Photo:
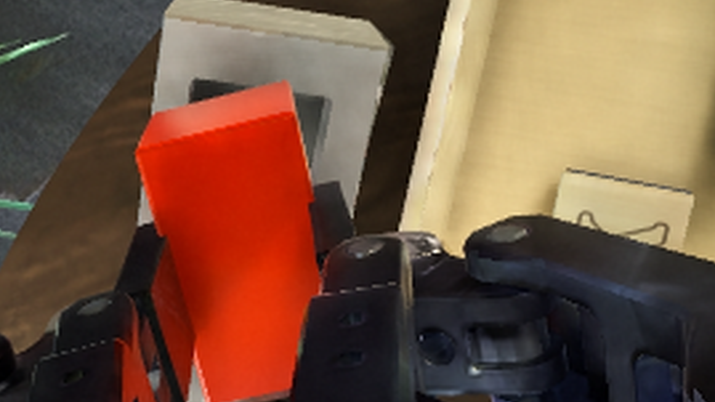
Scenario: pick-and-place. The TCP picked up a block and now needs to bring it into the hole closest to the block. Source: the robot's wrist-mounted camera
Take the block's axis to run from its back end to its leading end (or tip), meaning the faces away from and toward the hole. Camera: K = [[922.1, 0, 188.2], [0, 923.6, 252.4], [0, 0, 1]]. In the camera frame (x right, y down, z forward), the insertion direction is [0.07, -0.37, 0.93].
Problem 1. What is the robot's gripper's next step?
Roll the block 22.6° clockwise, as seen from its back end. Move the block 3.0 mm left and 1.9 mm to the far side. Then push it straight in.
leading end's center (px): (252, 230)
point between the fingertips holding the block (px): (248, 252)
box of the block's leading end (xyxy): [150, 78, 347, 364]
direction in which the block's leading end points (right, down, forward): [0.08, -0.36, 0.93]
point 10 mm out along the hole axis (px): (238, 236)
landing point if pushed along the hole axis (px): (253, 213)
